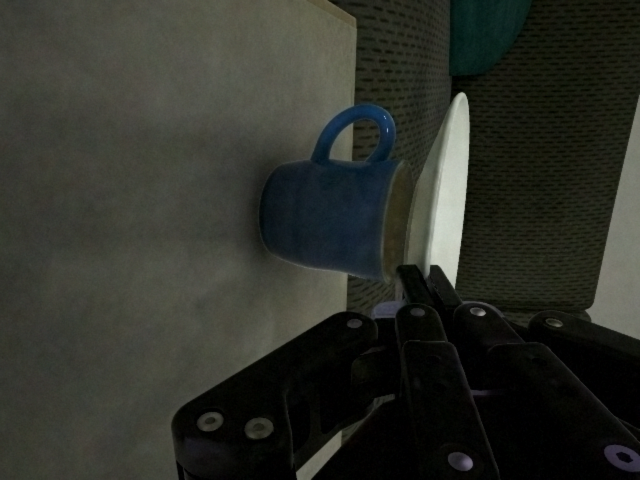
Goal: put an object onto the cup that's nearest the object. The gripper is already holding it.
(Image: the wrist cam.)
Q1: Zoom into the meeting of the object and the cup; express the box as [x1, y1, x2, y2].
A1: [260, 60, 560, 360]
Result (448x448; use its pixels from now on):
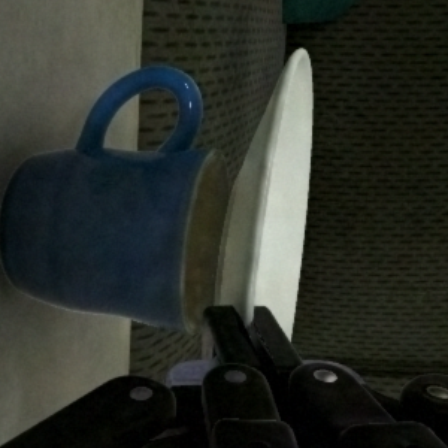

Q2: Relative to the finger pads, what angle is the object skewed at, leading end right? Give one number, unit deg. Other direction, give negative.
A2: -69

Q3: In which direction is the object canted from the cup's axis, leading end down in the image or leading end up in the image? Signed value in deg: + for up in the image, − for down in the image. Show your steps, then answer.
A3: Leading end at [236, 266]
10 mm back along its center line: [266, 270]
If it were straight, that would be at [266, 270]
The difference has a component of 0.2 px up in the image
At about 3.0 px/mm, that's 0.2 / 3.0 = 0.1 mm
Its back end leans asin(0.1 / 10) = 1° that way, so its leading end points down in the image
=> -1

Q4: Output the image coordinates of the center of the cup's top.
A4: [209, 243]

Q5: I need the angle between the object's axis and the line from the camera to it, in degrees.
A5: 81°

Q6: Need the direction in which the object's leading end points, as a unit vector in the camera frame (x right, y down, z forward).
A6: [-0.92, -0.11, 0.37]

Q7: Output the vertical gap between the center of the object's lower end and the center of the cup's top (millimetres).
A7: 9.0 mm

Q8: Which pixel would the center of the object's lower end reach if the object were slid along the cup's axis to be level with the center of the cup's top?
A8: [209, 263]
